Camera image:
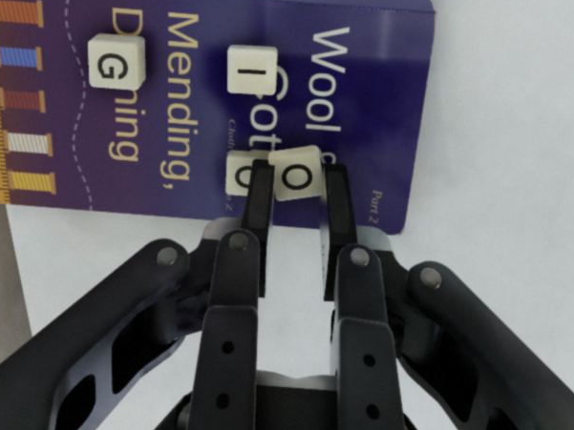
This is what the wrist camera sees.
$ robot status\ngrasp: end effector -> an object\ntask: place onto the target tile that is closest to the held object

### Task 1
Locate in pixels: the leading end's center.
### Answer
[296, 170]
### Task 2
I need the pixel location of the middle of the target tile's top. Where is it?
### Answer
[248, 177]
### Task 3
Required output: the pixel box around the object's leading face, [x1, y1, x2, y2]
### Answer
[268, 144, 325, 195]
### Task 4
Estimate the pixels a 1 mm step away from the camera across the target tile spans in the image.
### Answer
2.1
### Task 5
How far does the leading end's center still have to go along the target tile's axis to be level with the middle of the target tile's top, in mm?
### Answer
9.6 mm
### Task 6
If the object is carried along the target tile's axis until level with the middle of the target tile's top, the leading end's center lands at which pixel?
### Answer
[297, 155]
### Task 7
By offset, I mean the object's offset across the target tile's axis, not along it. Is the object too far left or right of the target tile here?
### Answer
right
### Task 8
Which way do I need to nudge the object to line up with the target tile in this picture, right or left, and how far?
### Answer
Left, 18.9 mm
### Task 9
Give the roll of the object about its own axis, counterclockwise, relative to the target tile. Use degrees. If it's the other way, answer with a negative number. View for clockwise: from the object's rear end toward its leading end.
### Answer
14
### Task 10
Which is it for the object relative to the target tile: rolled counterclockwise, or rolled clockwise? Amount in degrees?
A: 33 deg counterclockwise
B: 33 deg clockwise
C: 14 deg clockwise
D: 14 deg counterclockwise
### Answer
D
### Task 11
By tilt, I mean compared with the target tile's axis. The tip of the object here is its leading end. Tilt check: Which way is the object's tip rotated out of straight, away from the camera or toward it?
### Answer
The tip is rotated 3° away from the camera.
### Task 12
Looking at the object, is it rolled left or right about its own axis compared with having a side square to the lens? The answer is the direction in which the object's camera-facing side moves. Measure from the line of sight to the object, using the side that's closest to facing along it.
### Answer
left
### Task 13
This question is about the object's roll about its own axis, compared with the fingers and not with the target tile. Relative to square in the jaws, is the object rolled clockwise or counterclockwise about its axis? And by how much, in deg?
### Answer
counterclockwise, 14 deg
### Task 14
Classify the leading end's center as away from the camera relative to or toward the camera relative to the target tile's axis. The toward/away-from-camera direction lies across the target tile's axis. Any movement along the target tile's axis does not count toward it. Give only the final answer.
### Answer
toward
